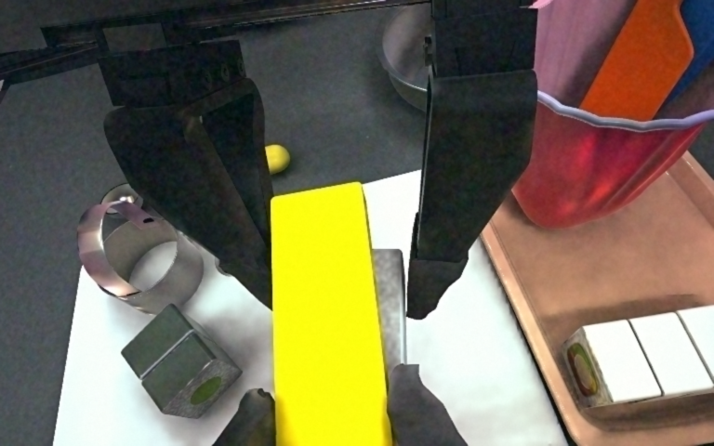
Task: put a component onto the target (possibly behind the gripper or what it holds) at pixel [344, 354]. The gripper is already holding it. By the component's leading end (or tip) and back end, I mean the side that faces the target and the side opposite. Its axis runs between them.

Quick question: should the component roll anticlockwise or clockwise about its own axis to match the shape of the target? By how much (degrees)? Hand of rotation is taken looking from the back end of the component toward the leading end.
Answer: Clockwise, 9.5 degrees
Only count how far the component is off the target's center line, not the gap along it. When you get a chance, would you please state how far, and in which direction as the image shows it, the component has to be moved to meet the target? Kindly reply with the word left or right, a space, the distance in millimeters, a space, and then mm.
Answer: left 1 mm
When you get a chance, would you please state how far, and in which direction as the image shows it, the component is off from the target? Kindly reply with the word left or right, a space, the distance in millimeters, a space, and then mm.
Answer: right 1 mm
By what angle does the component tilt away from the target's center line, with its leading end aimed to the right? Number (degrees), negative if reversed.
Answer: +0.5
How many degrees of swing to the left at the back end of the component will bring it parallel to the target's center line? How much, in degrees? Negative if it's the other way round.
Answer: -0.5
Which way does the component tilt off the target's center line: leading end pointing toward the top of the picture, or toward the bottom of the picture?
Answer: Up
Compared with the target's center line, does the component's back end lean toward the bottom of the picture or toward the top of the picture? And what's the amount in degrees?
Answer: Down, 5.6 degrees
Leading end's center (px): (334, 336)
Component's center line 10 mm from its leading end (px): (325, 329)
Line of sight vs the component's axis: 14.5 degrees
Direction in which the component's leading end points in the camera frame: [0.14, 0.41, 0.90]
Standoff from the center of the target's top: 21 mm
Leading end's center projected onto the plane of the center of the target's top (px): (347, 354)
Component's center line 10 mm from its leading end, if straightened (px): (326, 324)
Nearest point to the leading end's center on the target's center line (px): (331, 335)
